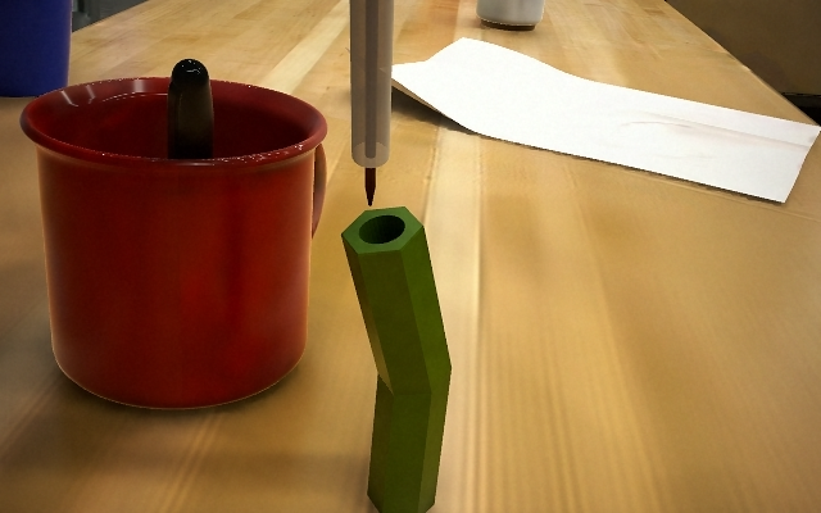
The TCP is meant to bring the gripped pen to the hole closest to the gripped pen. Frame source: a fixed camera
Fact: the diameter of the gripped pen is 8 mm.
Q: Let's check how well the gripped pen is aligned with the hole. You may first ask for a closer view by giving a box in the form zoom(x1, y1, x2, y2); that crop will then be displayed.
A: zoom(270, 110, 470, 310)
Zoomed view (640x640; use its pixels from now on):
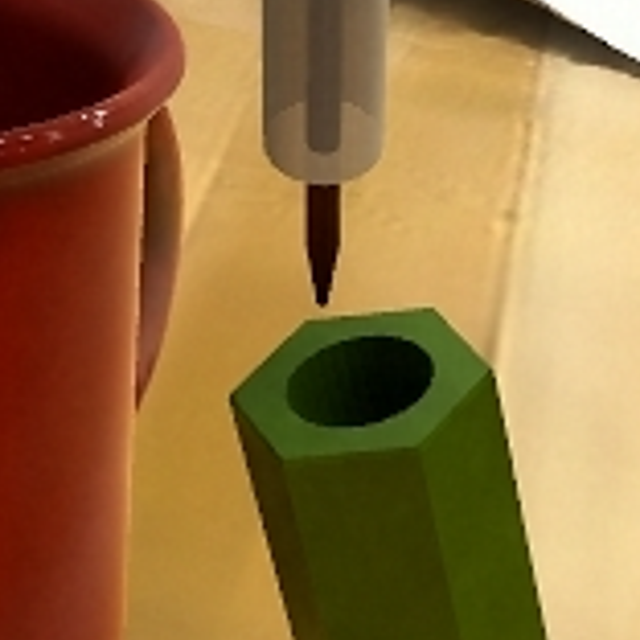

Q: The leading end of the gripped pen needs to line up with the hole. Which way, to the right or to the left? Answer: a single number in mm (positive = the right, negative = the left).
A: 1.3

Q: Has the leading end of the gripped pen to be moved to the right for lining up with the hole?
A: yes

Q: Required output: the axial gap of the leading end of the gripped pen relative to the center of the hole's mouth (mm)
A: 3.0 mm

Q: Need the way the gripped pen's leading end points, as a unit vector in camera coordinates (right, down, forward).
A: [-0.04, 0.62, 0.78]

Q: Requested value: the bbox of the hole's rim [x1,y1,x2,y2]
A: [285, 335, 434, 427]

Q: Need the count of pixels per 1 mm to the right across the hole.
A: 14.4

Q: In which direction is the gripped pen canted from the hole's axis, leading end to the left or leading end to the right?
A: left

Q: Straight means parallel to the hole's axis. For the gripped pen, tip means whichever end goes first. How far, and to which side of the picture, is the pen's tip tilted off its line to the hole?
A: 9° to the left

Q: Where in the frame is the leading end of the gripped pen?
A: (322, 302)

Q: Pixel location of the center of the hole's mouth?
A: (359, 380)

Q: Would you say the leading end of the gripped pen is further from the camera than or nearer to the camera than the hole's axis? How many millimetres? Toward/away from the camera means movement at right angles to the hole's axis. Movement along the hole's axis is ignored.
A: further, 6.1 mm

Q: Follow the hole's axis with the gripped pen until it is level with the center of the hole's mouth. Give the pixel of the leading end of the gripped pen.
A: (330, 336)

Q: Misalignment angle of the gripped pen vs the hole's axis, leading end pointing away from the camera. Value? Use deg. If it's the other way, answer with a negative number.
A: 15

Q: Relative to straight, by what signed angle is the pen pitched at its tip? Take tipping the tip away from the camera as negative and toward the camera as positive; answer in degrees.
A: -15°

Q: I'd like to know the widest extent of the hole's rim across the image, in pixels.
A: 151 px

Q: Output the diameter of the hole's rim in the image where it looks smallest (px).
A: 87 px

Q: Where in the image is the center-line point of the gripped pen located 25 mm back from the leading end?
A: (324, 42)
